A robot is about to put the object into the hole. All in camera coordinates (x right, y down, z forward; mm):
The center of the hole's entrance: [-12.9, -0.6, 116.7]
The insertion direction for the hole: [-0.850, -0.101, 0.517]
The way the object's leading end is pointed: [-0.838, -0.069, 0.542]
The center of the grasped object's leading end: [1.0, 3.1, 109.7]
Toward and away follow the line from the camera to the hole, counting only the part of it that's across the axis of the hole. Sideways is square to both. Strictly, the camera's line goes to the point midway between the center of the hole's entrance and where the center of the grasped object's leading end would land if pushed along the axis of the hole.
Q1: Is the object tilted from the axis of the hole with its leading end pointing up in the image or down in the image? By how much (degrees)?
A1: 2° down

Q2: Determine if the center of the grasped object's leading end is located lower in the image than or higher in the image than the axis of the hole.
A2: lower

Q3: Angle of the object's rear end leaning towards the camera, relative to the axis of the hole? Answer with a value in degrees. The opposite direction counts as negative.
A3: 2

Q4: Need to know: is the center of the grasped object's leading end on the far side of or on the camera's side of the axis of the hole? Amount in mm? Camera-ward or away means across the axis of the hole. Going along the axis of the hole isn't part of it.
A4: 1.5 mm to the far side
